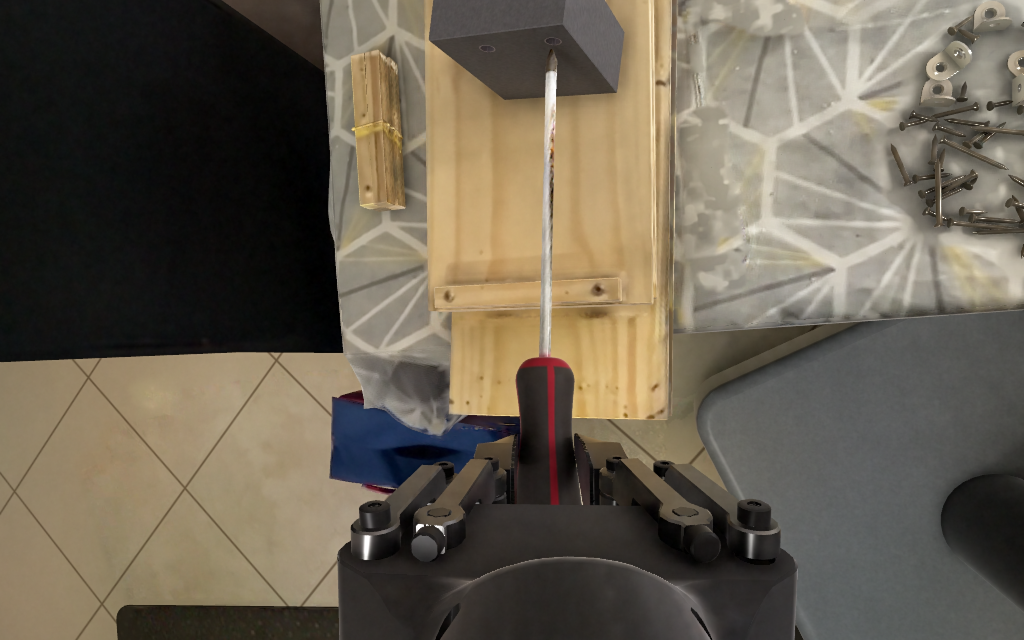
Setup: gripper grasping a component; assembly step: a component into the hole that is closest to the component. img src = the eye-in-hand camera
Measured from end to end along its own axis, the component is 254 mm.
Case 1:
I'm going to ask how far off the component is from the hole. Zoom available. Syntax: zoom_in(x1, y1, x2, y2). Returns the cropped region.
zoom_in(500, 20, 600, 120)
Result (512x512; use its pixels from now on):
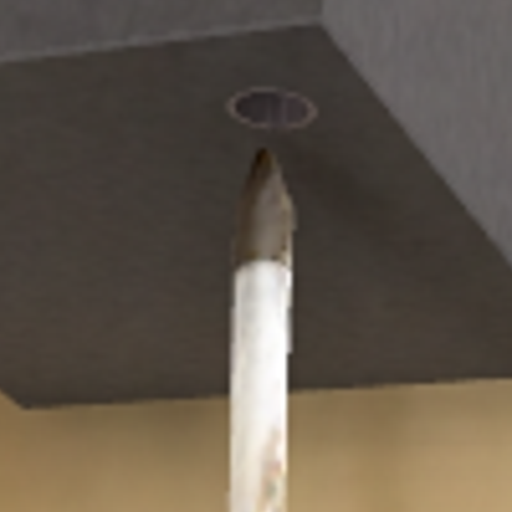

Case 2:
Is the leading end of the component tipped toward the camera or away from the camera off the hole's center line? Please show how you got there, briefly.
If it were straight, the component would be seen about 66° from end-on
It's seen about 52° from end-on
Its rear end leans 66 - 52 = 14° toward the camera, so its leading end points away from the camera
Final answer: away

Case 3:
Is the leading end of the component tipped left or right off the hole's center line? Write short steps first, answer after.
Leading end at [264, 153]
30 mm back along its center line: [265, 448]
If it were straight, that would be at [223, 485]
The difference has a component of 37.1 px right
At about 11.2 px/mm, that's 37.1 / 11.2 = 3.3 mm
Its rear end leans asin(3.3 / 30) = 6° that way, so its leading end points left
Final answer: left

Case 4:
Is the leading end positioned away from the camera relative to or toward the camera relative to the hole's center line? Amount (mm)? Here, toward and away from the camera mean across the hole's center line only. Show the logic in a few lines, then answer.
Leading end at [264, 153], hole at [271, 108]
Gap along the axis ≈ 2.4 mm
Pushed straight in, it lands at [267, 127]
Its miss has a component of 18.6 px away from the camera
Scale that way ≈ 5.08 px/mm
Offset = 18.6 / 5.08 = 3.7 mm
Final answer: 3.7 mm away
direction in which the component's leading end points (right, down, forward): [0.01, -0.97, 0.23]
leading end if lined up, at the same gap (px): [268, 135]
